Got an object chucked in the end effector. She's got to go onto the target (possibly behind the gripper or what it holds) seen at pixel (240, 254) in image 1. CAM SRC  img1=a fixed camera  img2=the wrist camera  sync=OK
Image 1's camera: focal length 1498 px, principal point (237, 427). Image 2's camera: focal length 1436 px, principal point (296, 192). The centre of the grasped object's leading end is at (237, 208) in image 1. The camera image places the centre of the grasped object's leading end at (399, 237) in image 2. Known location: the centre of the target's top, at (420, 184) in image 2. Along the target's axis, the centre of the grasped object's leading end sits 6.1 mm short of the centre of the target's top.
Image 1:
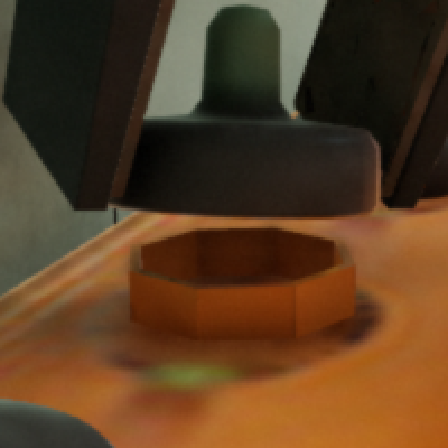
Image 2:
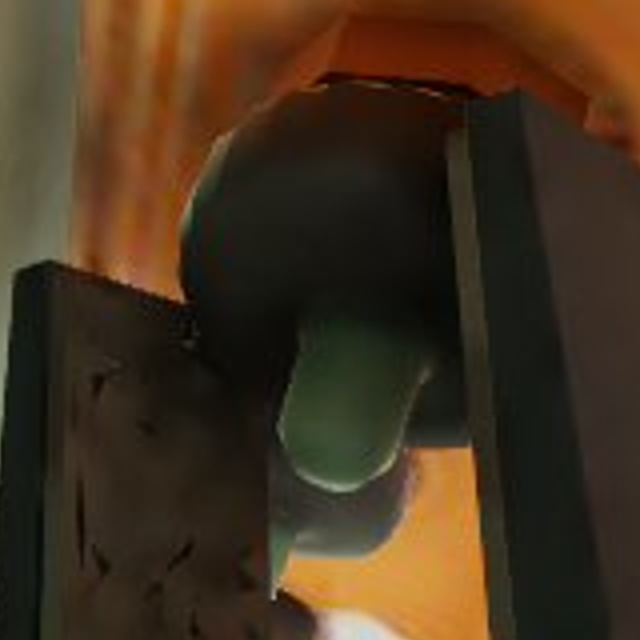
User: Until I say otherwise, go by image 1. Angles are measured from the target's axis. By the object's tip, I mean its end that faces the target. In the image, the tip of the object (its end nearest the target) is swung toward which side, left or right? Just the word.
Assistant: left

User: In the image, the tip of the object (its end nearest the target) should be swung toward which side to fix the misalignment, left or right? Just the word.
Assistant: right

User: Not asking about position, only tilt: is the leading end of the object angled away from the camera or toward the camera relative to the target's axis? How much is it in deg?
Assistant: 10° toward

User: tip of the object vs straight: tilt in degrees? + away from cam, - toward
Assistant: -10°

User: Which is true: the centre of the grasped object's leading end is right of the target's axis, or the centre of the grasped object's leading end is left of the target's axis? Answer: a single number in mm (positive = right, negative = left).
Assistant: -0.3
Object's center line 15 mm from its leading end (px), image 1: (241, 87)
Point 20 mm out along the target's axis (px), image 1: (238, 97)
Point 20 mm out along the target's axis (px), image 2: (360, 378)
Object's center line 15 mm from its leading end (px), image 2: (358, 370)
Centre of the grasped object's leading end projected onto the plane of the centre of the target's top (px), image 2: (416, 182)
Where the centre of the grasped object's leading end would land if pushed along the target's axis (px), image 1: (237, 254)

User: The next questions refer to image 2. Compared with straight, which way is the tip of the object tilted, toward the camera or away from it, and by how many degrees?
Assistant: Away from the camera, 11°

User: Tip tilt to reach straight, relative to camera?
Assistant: 11° toward the camera.
